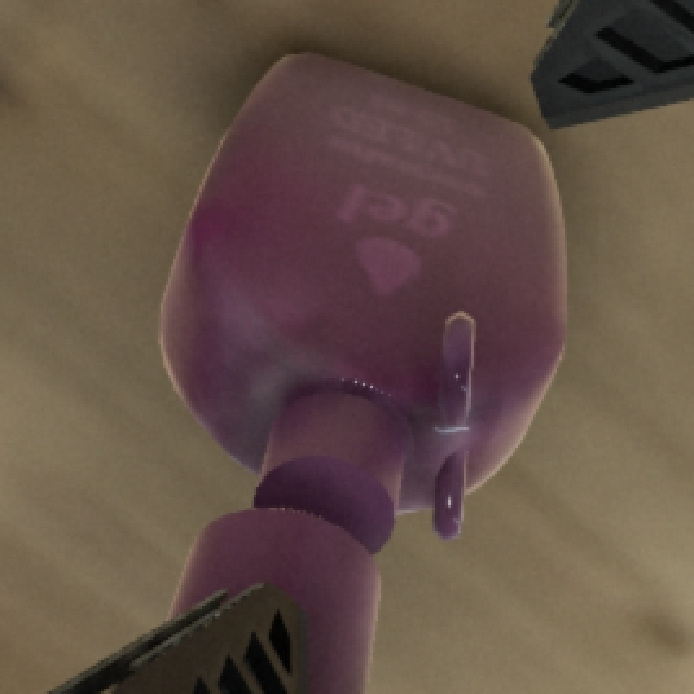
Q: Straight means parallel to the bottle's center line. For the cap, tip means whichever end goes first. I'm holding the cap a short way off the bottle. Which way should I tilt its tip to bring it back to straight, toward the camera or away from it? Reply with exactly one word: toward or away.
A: away
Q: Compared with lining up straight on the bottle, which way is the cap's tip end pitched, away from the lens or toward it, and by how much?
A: Toward the lens, 9.0°
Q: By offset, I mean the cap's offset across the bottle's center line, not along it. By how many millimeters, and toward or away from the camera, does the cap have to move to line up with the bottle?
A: 2 mm toward the camera.
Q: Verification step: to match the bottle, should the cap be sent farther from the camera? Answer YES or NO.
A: NO
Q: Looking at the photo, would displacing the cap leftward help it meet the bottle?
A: No
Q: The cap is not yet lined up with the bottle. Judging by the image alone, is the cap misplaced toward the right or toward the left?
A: Toward the left
